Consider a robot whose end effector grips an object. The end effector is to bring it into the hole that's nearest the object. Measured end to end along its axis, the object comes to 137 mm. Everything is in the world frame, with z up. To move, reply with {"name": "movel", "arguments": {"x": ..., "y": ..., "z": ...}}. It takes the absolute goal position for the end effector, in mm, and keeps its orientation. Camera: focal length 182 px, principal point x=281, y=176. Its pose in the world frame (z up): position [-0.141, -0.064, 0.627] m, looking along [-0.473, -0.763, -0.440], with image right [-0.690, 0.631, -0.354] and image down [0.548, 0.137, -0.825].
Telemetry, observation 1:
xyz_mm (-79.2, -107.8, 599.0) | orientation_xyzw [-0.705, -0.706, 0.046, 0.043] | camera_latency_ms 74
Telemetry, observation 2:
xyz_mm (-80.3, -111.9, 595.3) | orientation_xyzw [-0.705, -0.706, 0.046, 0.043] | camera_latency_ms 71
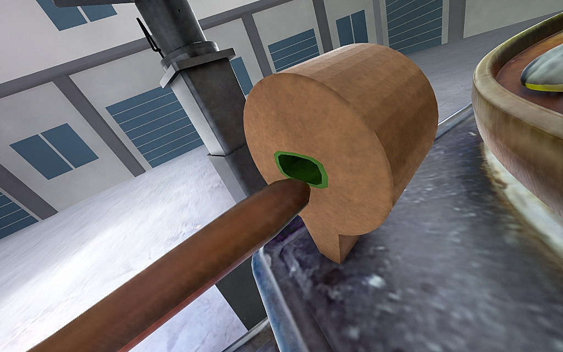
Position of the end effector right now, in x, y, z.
(-80.3, -111.9, 595.3)
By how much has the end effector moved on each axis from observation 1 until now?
(-1.1, -4.1, -3.7)
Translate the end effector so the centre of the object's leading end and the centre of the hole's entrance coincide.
{"name": "movel", "arguments": {"x": -89.8, "y": -122.6, "z": 594.6}}
